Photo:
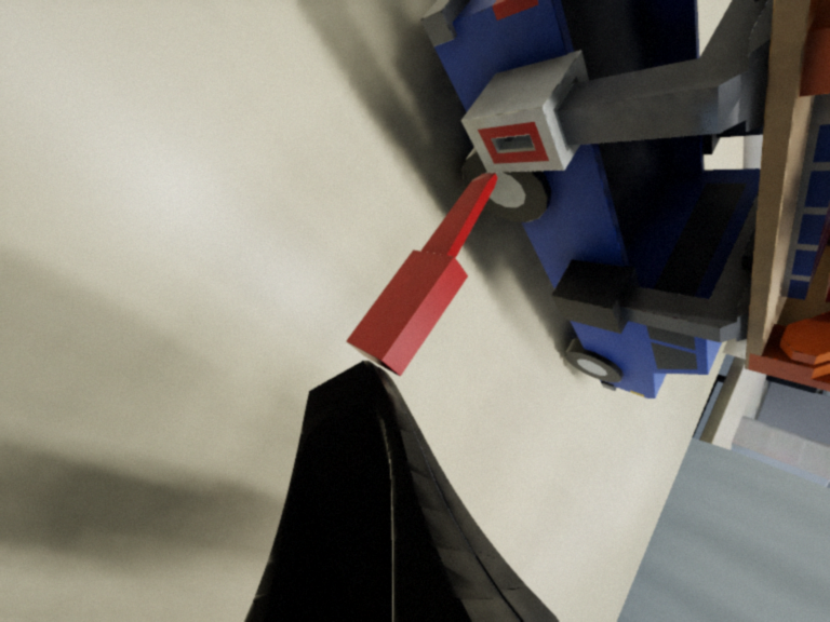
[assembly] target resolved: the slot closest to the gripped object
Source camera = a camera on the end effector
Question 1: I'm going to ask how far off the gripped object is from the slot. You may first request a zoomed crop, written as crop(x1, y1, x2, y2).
crop(430, 90, 580, 240)
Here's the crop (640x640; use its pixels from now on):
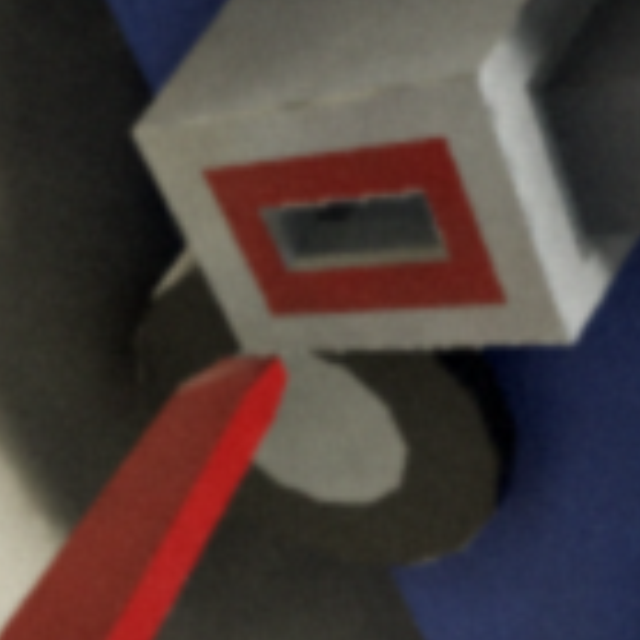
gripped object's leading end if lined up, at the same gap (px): (302, 304)
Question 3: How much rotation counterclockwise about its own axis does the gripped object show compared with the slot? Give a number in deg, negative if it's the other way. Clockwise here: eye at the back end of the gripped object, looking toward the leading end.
+2
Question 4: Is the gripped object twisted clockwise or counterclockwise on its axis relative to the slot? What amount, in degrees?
2° counterclockwise
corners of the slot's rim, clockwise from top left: (264, 214), (419, 197), (442, 257), (289, 268)
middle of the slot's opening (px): (351, 235)
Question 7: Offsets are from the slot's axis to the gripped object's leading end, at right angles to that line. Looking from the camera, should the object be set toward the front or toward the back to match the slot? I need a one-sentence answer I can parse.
It should be set toward the front.
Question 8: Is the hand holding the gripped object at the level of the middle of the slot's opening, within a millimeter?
no
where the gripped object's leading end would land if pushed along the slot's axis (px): (301, 300)
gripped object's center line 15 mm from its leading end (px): (154, 506)
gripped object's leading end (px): (254, 366)
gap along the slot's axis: 7.3 mm
